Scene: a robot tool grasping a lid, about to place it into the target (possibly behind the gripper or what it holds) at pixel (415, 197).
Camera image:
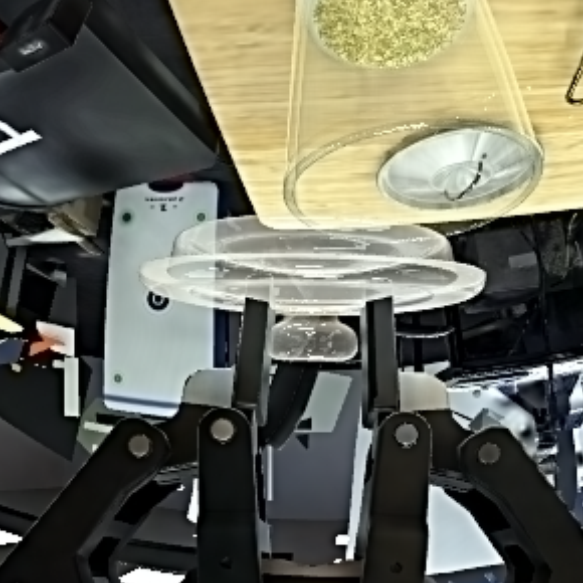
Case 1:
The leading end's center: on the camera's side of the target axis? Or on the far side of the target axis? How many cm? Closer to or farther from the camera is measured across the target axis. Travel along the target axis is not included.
camera's side, 1.83 cm
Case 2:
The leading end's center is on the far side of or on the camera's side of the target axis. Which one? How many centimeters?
camera's side, 1.83 cm
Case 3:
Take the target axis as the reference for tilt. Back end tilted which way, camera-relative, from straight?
Away from the camera.
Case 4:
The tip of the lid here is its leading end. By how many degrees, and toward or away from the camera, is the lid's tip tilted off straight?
8 degrees, toward the camera.
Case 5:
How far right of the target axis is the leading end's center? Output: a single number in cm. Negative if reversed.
-3.17
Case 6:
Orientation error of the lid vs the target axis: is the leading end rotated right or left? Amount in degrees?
right, 2°
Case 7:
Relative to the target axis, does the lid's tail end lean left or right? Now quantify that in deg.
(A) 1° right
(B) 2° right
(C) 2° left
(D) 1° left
C
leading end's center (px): (312, 249)
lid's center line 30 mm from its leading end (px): (310, 356)
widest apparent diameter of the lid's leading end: 275 px
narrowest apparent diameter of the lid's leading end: 60 px
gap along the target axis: 2.26 cm
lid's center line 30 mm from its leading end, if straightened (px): (313, 355)
